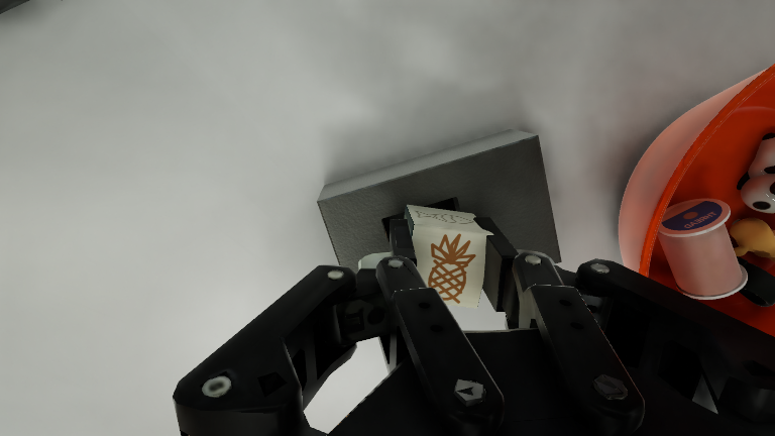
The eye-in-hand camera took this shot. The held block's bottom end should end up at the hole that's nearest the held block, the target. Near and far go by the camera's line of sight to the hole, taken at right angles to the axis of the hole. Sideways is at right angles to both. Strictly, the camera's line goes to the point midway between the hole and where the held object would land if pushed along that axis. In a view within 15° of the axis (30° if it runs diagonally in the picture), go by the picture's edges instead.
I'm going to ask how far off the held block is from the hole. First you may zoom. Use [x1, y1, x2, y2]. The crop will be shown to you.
[360, 160, 530, 330]
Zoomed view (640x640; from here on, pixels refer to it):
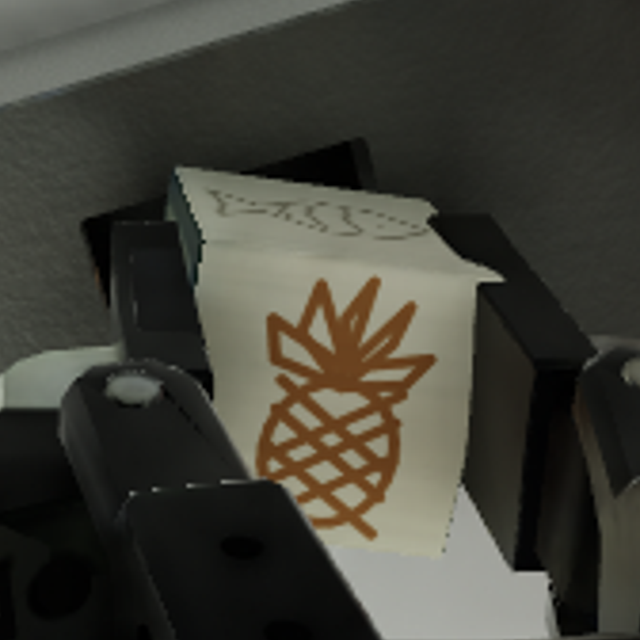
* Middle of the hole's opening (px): (258, 313)
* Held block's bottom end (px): (277, 306)
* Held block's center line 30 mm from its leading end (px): (327, 401)
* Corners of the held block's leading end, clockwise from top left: (171, 163), (429, 199), (378, 441), (129, 410)
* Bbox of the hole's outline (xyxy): [76, 135, 432, 482]
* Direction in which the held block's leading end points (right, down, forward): [-0.06, -0.26, 0.96]
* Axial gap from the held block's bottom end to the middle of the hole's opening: 1.1 mm
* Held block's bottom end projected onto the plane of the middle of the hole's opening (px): (276, 303)
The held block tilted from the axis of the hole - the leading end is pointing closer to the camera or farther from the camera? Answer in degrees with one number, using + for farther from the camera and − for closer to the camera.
0.9
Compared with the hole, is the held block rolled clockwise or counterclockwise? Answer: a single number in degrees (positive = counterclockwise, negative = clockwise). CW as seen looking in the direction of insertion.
-25.2
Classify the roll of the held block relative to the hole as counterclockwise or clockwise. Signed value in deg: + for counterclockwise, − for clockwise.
-25.2
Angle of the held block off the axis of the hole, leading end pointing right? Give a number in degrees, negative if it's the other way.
-0.4
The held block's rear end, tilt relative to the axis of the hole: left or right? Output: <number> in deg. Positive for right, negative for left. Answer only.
0.4
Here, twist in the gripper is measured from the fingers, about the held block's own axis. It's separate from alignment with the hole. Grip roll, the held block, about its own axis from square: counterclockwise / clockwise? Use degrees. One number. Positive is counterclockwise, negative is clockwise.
-7.9
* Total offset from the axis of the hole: 2.4 mm
